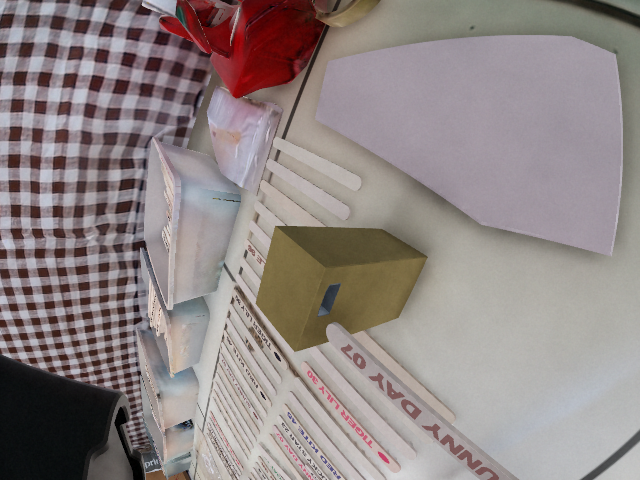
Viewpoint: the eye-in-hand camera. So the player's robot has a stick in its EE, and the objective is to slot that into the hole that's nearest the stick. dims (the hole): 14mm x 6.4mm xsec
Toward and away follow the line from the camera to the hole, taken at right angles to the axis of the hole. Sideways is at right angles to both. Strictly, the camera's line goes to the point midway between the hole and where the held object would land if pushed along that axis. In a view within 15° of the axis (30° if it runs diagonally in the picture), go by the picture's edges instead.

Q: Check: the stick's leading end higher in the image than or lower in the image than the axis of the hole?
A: Lower
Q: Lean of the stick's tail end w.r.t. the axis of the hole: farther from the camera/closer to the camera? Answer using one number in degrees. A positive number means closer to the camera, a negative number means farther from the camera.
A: -3.0
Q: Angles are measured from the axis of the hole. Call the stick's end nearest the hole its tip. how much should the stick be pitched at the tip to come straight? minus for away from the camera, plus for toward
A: -3.0°
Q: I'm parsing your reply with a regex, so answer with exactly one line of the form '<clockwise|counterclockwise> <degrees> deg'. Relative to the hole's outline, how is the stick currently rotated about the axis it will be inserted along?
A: counterclockwise 12.2 deg
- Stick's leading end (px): (328, 327)
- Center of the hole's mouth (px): (328, 300)
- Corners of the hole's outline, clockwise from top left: (328, 285), (340, 283), (329, 313), (317, 316)
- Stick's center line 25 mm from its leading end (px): (376, 373)
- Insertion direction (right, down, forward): [-0.60, -0.45, 0.66]
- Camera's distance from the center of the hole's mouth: 11.4 cm
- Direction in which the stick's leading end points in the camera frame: [-0.62, -0.48, 0.62]
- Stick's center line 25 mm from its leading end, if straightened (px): (375, 372)
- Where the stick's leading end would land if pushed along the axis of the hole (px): (316, 315)
